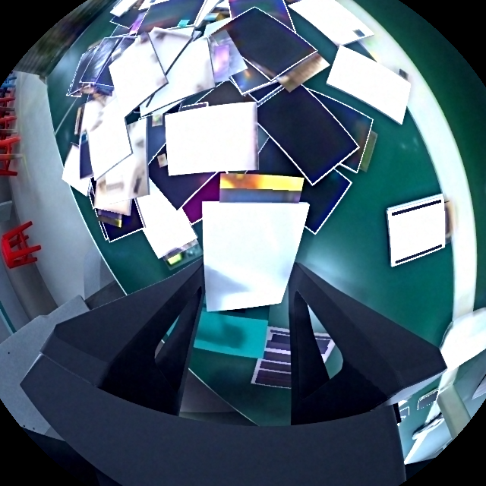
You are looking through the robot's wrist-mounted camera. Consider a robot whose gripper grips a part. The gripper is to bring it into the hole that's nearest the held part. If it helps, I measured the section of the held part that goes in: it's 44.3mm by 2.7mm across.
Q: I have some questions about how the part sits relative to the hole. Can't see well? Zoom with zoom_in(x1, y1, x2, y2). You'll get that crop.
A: zoom_in(140, 160, 400, 420)
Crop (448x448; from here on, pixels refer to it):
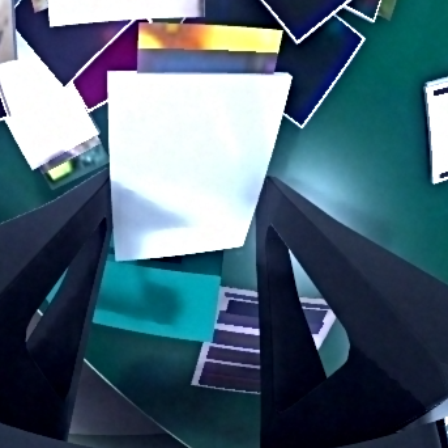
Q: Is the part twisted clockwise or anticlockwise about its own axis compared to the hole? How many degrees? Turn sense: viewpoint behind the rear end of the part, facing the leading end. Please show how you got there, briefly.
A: Across its leading end, its midline runs from (116, 258) to (239, 244)
Matched to the hole, that would run from (119, 239) to (243, 262)
So it's rolled about 22° anticlockwise
=> Anticlockwise, 22 deg
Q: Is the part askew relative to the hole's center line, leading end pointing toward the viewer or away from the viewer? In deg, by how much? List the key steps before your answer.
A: Leading end at (180, 252)
50 mm back along its center line: (201, 123)
If it were straight, that would be at (176, 121)
The difference has a component of 2.6 px toward the viewer
At about 2.16 px/mm, that's 2.6 / 2.16 = 1.2 mm
Its rear end leans asin(1.2 / 50) = 1° that way, so its leading end points away from the viewer
=> Away, 1 deg
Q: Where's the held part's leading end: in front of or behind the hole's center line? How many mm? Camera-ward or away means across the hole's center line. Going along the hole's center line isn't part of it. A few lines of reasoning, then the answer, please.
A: Leading end at (180, 252), hole at (123, 252)
Gap along the axis ≈ 10.6 mm
Pushed straight in, it lands at (181, 269)
Its miss has a component of 24.7 px toward the viewer
Scale that way ≈ 2.13 px/mm
Offset = 24.7 / 2.13 = 11.6 mm
=> In front, 11.6 mm
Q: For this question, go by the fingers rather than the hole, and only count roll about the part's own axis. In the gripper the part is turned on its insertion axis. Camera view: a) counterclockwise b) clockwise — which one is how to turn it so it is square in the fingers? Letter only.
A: b
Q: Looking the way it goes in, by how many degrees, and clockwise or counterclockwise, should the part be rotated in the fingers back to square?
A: It should be rotated 16° clockwise back to square.
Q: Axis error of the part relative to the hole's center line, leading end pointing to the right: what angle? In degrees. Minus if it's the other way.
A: -7
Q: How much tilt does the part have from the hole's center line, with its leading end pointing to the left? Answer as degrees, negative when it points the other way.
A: 7
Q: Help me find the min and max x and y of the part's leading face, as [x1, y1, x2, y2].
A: [116, 241, 241, 261]
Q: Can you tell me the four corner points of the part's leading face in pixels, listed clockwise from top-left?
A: (116, 255), (238, 241), (241, 246), (117, 261)
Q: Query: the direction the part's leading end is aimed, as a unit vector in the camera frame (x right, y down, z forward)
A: [-0.09, 0.83, 0.55]
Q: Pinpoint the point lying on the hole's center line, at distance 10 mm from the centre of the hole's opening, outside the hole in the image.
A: (119, 235)
